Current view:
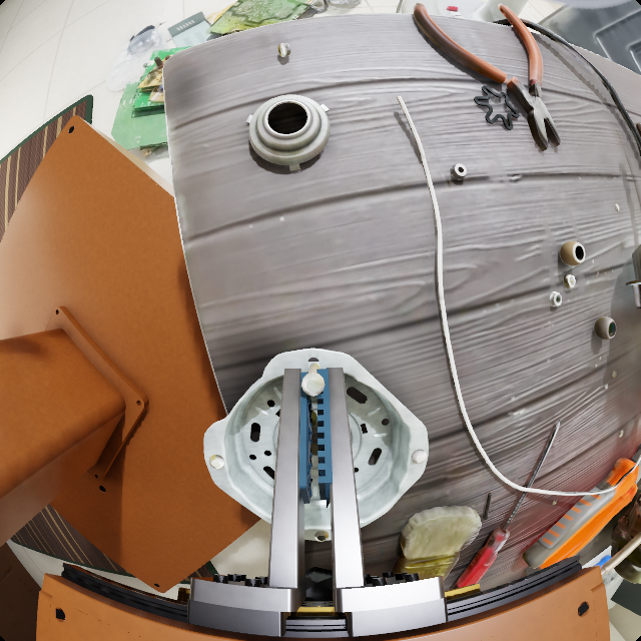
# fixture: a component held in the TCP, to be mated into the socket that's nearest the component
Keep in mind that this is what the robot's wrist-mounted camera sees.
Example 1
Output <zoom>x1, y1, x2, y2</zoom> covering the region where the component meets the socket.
<zoom>270, 320, 380, 430</zoom>
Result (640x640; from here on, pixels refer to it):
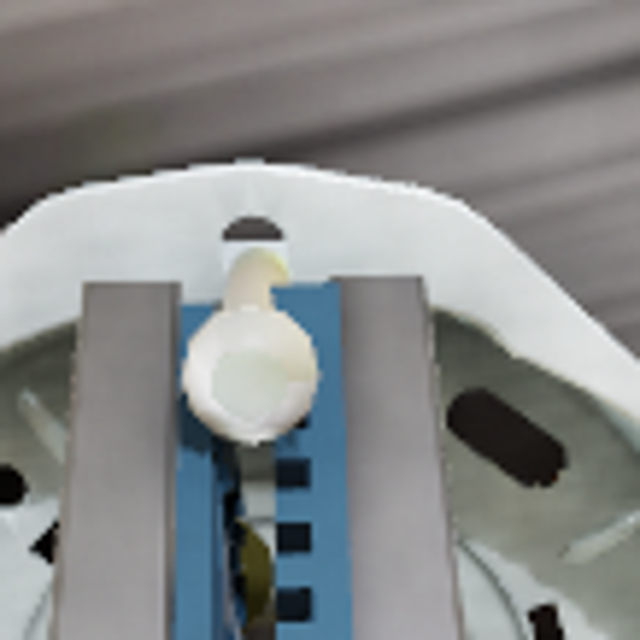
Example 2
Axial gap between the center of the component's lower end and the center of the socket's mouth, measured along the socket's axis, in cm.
Unclear from nearly end-on: roughly 0 to 0.8 cm. A side view would help.
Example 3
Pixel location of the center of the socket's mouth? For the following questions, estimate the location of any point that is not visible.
[253, 249]
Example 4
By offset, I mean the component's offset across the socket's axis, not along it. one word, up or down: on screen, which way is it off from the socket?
down
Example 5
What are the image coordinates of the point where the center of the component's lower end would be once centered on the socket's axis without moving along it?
[253, 250]
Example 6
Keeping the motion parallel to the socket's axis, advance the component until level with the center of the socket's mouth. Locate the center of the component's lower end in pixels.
[259, 272]
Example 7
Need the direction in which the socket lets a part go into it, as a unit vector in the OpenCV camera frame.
[-0.02, -0.10, 0.99]
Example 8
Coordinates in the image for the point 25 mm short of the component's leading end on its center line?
[250, 378]
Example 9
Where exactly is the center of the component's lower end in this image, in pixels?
[258, 274]
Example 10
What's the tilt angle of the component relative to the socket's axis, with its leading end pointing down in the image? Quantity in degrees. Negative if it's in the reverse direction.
1.5
